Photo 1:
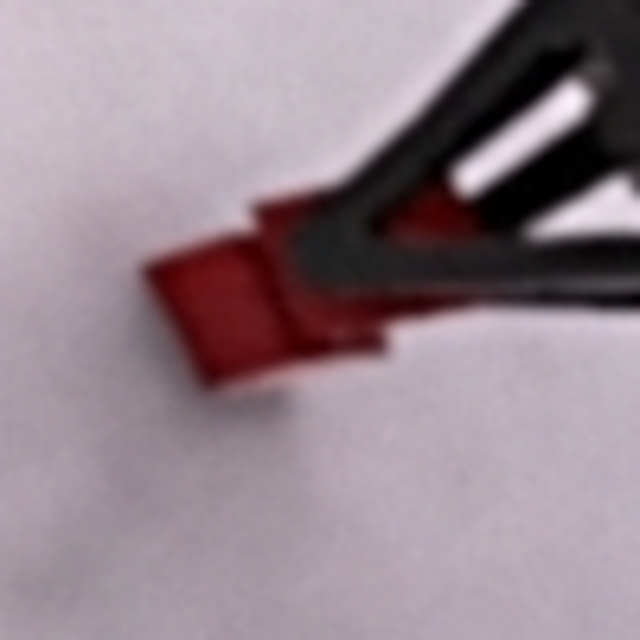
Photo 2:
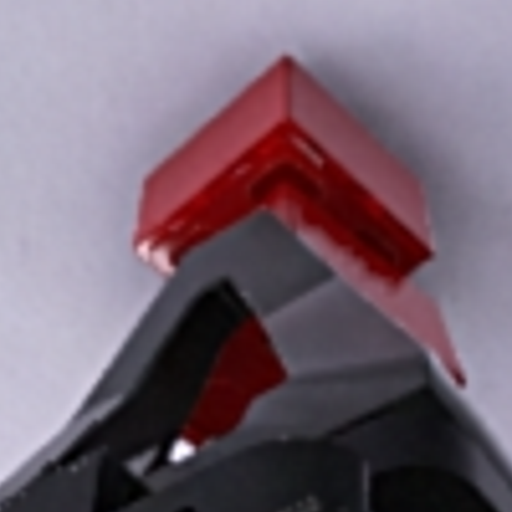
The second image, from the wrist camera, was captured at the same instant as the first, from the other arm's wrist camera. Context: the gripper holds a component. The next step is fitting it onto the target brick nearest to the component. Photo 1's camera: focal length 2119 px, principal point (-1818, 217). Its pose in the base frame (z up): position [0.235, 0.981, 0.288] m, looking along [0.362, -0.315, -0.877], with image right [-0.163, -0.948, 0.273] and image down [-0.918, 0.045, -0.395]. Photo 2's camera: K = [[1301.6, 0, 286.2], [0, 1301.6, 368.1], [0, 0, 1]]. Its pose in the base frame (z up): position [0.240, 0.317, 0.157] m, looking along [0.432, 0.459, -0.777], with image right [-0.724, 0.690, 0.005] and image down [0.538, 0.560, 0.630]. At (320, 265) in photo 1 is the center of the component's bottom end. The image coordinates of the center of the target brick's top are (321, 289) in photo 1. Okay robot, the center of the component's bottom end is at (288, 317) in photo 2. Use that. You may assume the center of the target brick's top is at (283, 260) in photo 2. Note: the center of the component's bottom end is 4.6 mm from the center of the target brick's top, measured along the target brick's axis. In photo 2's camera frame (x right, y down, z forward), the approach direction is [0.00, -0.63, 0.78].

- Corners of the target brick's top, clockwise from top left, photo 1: (246, 232), (328, 226), (397, 346), (314, 355)
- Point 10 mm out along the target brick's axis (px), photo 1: (375, 272)
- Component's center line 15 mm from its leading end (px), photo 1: (406, 246)
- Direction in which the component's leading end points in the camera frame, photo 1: [-0.27, 0.29, 0.92]
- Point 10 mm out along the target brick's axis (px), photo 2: (284, 301)
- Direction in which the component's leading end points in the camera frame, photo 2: [-0.10, -0.58, 0.81]
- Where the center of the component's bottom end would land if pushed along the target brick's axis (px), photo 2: (288, 298)
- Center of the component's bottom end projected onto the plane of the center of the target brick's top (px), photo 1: (296, 273)
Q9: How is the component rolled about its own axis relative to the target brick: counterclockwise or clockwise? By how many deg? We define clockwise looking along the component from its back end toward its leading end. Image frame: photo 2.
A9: 3° counterclockwise
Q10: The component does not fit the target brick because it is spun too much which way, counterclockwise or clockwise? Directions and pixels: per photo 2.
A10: counterclockwise
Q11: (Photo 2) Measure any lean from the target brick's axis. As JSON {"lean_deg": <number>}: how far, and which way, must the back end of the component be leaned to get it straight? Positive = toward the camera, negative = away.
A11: {"lean_deg": -3}
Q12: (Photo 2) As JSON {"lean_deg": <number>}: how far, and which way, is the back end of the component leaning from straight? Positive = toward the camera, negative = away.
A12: {"lean_deg": 3}
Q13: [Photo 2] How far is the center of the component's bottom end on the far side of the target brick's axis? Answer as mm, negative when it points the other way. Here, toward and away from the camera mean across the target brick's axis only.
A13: 7
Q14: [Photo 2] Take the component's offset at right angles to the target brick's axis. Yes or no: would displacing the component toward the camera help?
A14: Yes
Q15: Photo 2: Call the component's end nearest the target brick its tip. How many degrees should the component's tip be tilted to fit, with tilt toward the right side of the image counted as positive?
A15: 6°
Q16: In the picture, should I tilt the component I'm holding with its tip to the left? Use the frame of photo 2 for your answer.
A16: No
